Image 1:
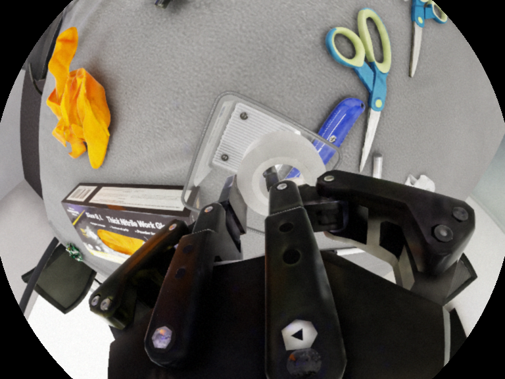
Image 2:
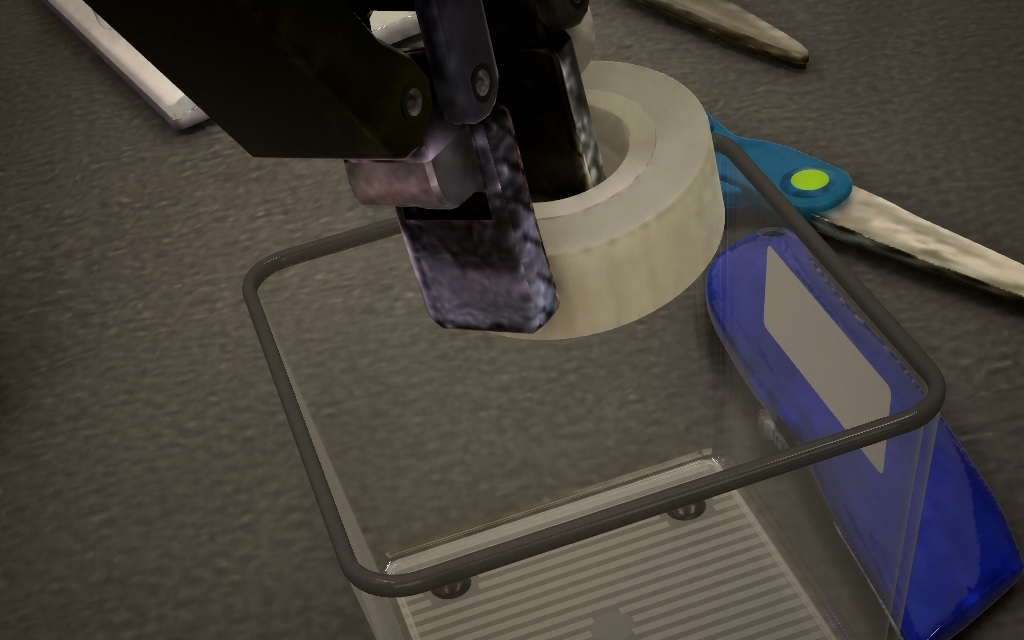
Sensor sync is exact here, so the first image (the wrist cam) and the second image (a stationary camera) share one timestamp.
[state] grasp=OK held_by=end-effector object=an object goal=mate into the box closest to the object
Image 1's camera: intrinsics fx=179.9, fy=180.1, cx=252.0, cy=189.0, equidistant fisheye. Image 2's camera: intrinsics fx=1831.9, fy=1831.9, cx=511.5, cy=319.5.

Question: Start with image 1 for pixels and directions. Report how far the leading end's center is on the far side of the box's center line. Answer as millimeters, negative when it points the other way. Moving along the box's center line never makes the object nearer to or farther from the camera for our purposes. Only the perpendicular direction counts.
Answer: -8.2

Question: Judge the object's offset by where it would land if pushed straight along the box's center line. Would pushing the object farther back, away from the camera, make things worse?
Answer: No

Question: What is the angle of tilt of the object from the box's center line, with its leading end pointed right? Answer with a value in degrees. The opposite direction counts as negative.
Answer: 7

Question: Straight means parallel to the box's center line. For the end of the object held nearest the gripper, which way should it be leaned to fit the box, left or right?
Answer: right

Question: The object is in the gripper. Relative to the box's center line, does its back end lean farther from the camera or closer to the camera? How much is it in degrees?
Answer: 0 deg

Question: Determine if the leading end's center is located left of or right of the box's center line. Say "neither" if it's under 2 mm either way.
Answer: Right
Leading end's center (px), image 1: [281, 169]
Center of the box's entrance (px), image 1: [258, 180]
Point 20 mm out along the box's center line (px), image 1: [259, 196]
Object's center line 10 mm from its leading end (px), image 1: [281, 177]
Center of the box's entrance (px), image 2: [563, 323]
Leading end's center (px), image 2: [574, 235]
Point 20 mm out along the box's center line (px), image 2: [548, 226]
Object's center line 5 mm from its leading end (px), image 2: [568, 214]
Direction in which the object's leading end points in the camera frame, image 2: [0.21, 0.73, 0.65]
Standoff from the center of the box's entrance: 5.3 mm
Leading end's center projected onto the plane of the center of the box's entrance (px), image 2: [577, 260]
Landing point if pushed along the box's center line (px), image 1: [280, 166]

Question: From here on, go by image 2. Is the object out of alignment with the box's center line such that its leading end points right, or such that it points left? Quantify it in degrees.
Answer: Right, 4 deg
